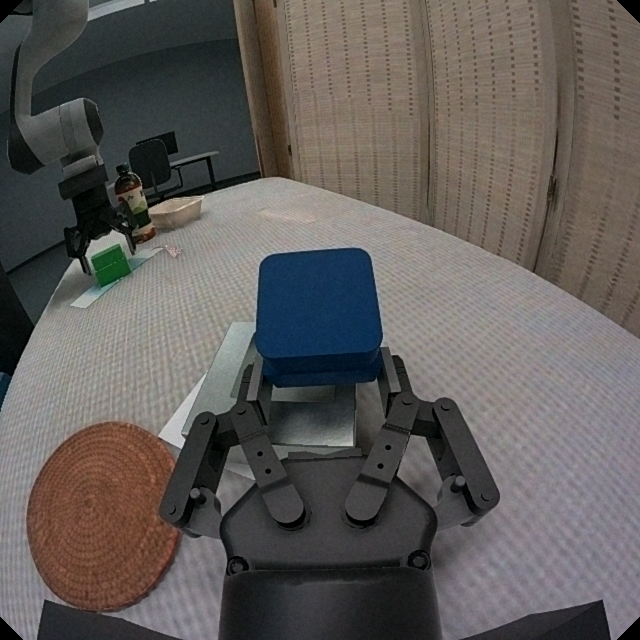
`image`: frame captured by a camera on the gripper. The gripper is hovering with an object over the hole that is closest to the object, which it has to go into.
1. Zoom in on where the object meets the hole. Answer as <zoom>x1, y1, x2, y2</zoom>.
<zoom>130, 160, 470, 500</zoom>
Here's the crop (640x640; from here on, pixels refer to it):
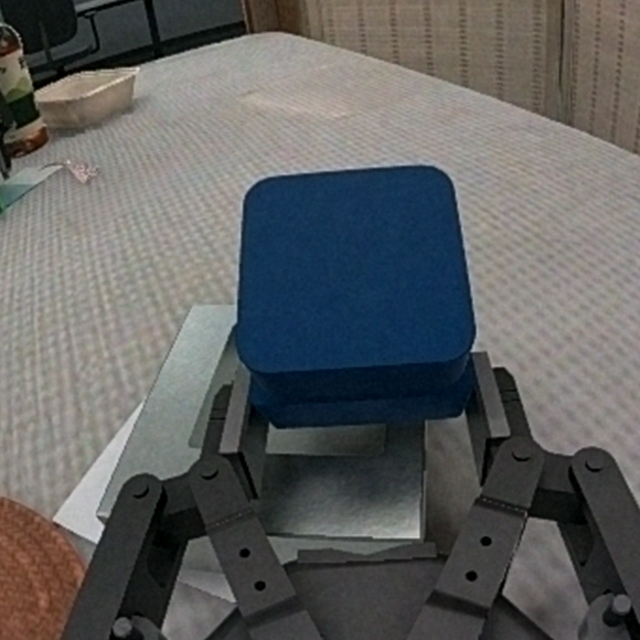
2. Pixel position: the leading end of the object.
(362, 334)
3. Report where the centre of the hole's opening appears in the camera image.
(297, 380)
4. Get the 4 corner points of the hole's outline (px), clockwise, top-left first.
(234, 322), (393, 320), (383, 456), (185, 448)
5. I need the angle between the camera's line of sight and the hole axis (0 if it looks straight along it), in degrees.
46
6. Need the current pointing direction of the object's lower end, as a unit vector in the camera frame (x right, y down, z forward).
[0.06, 0.42, 0.91]
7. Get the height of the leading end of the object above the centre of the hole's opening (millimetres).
18.3
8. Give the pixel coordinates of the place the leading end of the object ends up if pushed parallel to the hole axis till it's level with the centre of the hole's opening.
(366, 372)
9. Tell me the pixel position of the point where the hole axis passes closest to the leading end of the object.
(288, 343)
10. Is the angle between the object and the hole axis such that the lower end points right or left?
Right
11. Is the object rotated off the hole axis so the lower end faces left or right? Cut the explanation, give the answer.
Right
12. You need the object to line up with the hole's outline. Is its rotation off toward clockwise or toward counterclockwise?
It's off toward counterclockwise.
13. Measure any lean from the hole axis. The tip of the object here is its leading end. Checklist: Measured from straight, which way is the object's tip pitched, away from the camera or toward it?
The tip is pitched 28° away from the camera.
